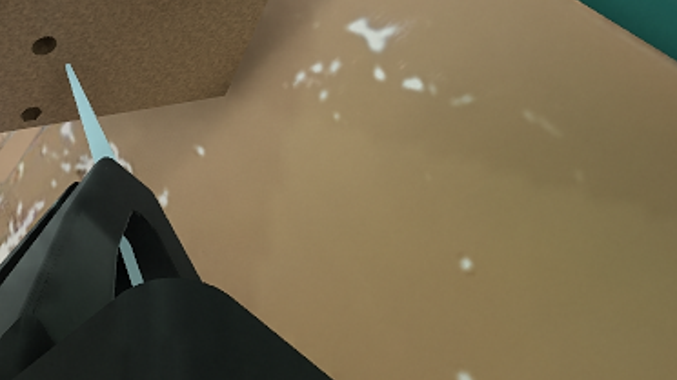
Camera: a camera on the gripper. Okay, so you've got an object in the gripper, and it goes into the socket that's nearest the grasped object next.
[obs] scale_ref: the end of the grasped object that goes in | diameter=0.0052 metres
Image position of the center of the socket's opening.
[44, 46]
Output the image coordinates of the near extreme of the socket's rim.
[41, 37]
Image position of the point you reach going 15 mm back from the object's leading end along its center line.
[85, 112]
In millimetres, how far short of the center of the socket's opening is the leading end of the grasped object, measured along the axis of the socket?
3.0 mm
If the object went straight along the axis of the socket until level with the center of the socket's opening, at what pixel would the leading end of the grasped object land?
[64, 56]
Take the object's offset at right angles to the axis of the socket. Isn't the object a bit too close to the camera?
No
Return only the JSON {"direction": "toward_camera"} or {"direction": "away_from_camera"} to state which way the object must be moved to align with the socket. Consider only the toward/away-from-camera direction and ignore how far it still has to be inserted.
{"direction": "toward_camera"}
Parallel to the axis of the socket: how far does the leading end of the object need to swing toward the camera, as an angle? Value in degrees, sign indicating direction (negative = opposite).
0
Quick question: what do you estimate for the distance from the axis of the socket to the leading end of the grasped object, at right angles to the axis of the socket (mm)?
8.1
